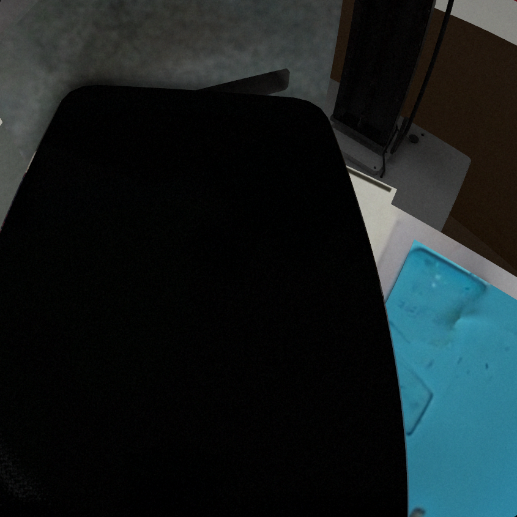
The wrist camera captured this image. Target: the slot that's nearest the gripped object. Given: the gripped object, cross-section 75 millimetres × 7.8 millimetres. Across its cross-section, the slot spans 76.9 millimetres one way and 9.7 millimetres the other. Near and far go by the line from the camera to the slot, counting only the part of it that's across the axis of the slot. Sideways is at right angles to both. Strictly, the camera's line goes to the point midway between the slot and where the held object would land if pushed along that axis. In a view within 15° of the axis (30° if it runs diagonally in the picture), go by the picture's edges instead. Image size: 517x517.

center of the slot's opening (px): (185, 104)
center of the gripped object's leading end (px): (195, 98)
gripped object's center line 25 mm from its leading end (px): (192, 161)
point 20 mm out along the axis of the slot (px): (204, 146)
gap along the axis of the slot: 11 mm
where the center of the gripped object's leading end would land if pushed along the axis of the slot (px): (185, 78)

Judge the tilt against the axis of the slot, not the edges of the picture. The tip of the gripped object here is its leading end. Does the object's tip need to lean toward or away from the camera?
It needs to lean toward the camera.

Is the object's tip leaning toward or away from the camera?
It's leaning away from the camera.

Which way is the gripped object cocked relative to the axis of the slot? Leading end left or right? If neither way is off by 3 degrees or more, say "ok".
right

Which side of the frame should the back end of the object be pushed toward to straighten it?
Right

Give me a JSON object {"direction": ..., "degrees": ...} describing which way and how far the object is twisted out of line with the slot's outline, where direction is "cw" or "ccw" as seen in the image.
{"direction": "cw", "degrees": 7.9}

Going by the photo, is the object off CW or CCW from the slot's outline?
It's off 7.9° CW.

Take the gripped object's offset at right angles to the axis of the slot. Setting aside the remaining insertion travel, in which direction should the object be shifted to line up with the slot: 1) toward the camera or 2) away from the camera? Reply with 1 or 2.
2

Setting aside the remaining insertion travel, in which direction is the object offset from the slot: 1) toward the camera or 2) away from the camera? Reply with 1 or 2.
1
